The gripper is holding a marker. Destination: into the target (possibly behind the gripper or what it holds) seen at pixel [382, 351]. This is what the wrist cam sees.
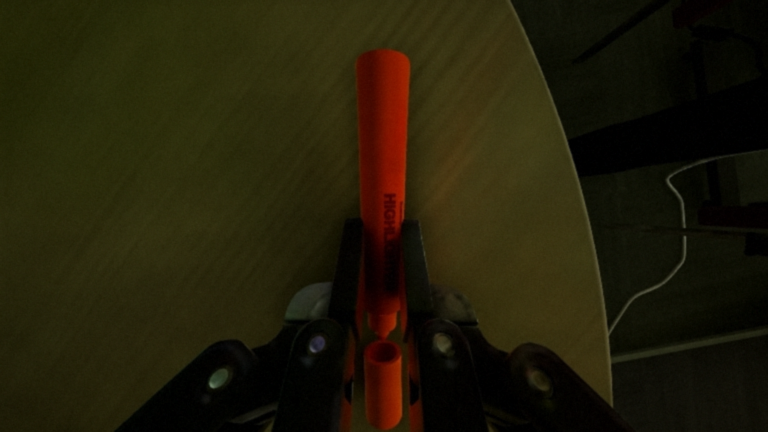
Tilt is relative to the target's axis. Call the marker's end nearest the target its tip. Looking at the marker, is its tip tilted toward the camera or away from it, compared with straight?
away
